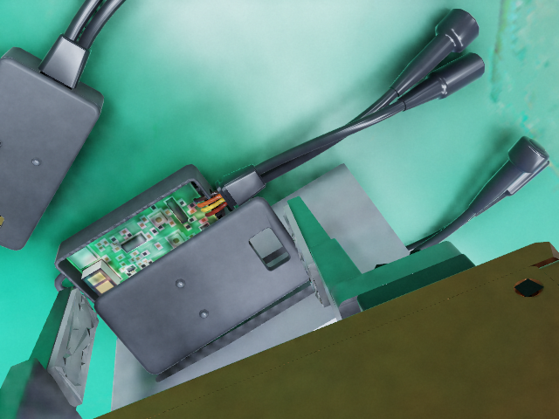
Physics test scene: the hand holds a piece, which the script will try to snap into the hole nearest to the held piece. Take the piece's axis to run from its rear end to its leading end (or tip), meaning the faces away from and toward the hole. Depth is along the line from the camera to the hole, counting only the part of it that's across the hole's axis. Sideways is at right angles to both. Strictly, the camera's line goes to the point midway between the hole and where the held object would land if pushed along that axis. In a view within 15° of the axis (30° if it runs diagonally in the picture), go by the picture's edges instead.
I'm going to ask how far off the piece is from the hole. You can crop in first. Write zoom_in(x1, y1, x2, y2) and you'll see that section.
zoom_in(120, 129, 410, 419)
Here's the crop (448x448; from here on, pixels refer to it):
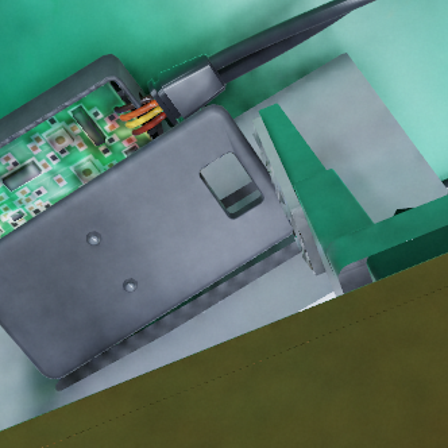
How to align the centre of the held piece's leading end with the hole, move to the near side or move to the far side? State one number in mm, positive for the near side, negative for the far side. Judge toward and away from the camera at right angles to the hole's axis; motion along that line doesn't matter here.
0.5
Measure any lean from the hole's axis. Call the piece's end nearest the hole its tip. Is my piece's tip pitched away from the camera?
No.
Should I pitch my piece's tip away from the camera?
Yes.
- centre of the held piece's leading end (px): (176, 306)
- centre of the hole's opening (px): (183, 314)
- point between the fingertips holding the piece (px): (107, 208)
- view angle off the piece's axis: 65 degrees
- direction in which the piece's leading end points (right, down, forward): [0.53, 0.79, 0.30]
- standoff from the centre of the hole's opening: 2.7 mm
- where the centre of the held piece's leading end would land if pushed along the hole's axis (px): (182, 313)
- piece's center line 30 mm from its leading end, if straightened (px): (99, 219)
